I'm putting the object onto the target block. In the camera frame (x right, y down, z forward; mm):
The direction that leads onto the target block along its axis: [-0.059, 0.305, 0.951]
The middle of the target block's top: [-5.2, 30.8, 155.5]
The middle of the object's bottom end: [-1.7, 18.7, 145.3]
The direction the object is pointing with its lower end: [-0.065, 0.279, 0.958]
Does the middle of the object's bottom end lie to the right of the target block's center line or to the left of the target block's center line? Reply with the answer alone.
Right

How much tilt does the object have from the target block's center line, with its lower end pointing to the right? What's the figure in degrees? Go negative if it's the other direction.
-0.3

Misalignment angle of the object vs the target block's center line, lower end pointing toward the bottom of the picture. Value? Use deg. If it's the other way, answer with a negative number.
-1.5

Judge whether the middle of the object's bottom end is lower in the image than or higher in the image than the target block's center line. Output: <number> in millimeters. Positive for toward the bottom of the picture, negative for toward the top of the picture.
-8.4
